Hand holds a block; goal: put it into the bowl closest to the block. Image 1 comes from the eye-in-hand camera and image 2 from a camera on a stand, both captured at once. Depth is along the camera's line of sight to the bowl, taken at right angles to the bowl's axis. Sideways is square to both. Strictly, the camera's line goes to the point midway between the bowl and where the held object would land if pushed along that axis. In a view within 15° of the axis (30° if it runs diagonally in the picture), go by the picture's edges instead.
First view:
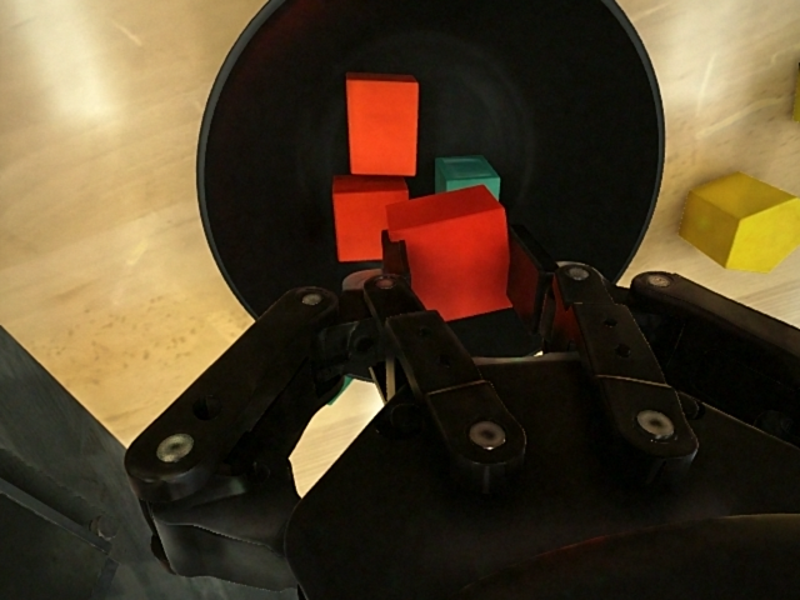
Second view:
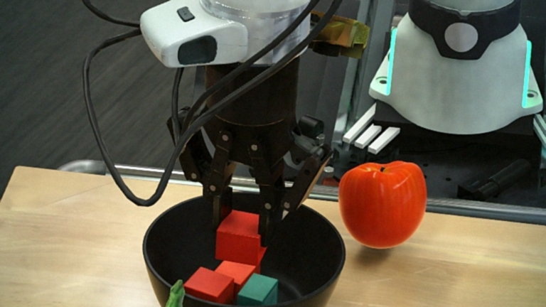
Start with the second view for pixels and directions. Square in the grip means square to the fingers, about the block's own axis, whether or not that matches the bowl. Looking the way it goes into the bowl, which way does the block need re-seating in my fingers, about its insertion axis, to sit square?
Clockwise
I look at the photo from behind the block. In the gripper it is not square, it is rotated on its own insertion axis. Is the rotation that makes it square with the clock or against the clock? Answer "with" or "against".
with
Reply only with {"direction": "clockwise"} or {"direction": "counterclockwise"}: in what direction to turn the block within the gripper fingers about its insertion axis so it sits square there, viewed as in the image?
{"direction": "clockwise"}
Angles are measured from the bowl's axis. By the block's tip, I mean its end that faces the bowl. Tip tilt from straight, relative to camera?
4° toward the camera.
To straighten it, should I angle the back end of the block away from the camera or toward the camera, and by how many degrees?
Toward the camera, 4 degrees
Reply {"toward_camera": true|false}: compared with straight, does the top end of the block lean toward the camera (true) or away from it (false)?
{"toward_camera": false}
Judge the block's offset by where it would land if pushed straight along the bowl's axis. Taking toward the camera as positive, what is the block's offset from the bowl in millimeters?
8.8 mm
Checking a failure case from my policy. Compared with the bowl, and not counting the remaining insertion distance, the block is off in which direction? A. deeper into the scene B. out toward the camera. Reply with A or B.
B
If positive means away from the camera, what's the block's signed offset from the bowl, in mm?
-8.8 mm
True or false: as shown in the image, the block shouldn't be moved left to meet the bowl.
True
